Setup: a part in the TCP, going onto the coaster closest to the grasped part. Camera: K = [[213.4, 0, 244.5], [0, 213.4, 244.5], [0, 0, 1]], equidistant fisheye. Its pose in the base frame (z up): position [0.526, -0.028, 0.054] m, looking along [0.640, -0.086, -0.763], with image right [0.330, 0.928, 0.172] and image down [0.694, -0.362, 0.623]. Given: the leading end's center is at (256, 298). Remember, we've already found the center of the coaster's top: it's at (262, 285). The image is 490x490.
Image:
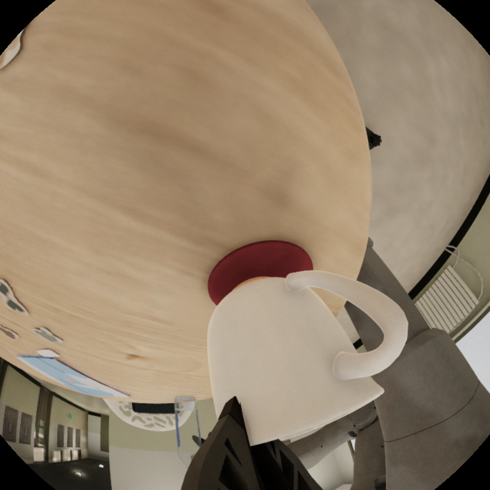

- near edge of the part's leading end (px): (250, 278)
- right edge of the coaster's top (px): (313, 269)
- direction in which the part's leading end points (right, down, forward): [-0.22, -0.55, 0.81]
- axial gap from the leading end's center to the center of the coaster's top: 17.0 mm
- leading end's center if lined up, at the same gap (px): (267, 301)
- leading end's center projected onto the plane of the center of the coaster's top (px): (252, 282)
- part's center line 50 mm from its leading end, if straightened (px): (272, 356)
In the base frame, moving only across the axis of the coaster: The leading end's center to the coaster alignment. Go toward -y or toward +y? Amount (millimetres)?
+y, 6.8 mm
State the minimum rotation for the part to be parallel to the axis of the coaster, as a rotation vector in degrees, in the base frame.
[4, 4, 0]
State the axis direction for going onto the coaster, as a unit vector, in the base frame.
[0.00, 0.00, -1.00]
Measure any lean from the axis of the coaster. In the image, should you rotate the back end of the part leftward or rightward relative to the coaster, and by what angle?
Leftward, 4°
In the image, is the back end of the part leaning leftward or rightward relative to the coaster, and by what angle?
Rightward, 4°
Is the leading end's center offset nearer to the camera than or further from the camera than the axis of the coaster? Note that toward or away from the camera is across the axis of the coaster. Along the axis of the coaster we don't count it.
nearer
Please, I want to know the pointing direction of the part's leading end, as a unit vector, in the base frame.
[0.06, -0.08, -1.00]
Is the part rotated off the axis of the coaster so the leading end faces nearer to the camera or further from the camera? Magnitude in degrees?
further, 4 deg
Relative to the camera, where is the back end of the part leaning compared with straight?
Toward the camera
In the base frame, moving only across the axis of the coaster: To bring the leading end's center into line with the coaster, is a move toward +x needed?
yes
